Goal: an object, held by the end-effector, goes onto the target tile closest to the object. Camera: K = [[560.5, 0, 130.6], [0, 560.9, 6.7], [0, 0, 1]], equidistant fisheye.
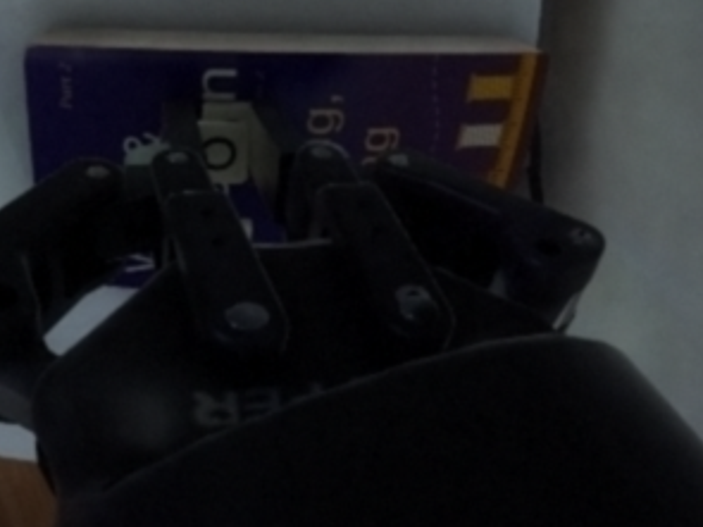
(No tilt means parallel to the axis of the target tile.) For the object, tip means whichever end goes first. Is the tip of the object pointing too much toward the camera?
No
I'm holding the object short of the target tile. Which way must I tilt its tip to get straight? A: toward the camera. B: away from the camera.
A
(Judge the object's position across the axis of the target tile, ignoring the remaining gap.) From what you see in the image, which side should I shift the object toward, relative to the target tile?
The right
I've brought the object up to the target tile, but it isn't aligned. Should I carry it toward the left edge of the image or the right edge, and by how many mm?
The right edge, 5.6 mm
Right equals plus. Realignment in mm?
5.6 mm
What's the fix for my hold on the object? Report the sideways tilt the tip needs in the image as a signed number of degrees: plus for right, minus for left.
9°
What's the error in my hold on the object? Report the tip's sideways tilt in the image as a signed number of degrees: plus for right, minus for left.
-9°
